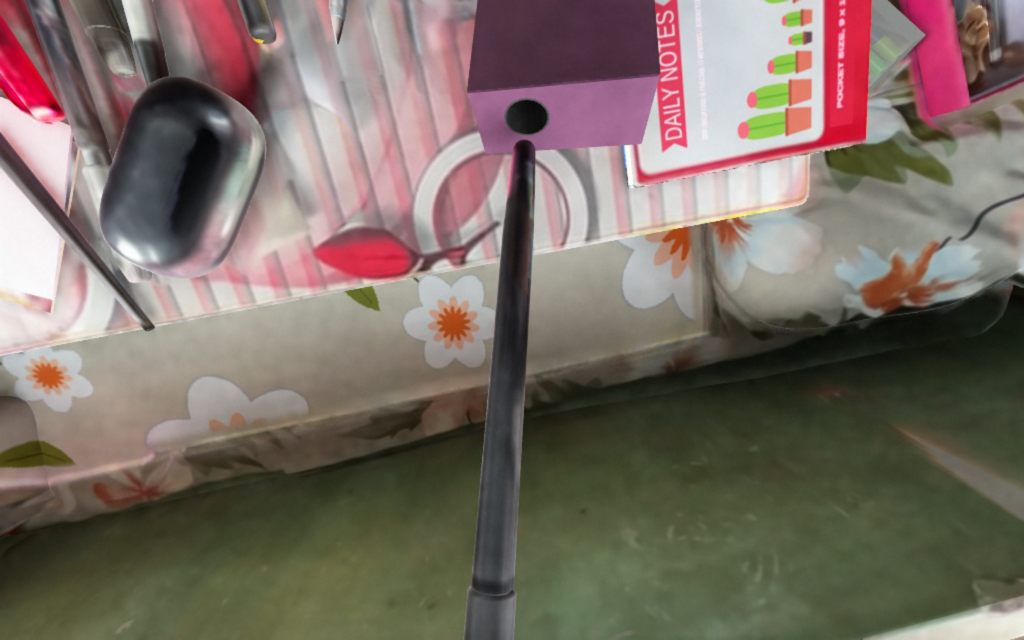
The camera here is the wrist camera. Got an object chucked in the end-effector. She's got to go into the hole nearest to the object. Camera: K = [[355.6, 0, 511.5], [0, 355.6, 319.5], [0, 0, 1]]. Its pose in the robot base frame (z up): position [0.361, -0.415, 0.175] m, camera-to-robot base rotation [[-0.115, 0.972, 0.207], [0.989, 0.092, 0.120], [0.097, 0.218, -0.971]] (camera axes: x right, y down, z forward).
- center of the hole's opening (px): (526, 117)
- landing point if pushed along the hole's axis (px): (525, 125)
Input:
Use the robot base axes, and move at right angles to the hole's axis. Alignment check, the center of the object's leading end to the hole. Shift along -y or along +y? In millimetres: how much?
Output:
0.2 mm -y
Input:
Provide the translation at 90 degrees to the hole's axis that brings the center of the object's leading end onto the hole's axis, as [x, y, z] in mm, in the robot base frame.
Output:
[-1.4, -0.2, 2.7]
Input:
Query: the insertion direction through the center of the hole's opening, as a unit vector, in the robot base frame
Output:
[-0.88, 0.00, -0.47]
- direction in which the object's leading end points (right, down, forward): [0.07, -0.94, 0.33]
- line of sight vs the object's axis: 44.9°
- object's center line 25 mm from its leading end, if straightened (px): (520, 214)
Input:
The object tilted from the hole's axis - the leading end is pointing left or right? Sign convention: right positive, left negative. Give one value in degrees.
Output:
0.8
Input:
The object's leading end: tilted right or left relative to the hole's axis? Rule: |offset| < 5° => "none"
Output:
none
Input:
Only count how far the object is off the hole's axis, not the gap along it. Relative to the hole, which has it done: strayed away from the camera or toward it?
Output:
away
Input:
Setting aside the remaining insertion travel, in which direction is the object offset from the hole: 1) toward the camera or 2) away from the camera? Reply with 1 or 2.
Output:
2
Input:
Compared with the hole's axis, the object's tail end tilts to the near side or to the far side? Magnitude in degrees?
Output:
3.0° to the near side
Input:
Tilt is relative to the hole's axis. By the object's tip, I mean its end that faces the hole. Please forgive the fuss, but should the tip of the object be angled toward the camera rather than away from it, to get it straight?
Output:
Yes
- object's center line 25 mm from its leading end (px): (519, 211)
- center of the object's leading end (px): (524, 146)
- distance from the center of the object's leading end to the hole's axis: 3.0 mm
